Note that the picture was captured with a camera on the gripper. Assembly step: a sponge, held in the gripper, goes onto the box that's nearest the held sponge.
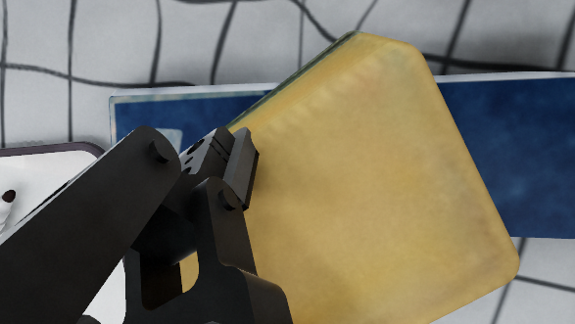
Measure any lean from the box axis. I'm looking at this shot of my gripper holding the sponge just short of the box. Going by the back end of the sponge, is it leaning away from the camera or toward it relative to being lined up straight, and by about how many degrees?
Away from the camera, 6°
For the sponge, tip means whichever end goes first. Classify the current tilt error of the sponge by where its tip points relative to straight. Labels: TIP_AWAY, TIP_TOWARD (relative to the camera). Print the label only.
TIP_TOWARD
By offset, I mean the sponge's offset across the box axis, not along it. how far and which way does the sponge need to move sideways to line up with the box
13.8 mm right
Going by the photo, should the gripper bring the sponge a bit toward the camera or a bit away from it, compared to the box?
A bit toward the camera, 15.5 mm.
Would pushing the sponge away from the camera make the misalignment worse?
Yes
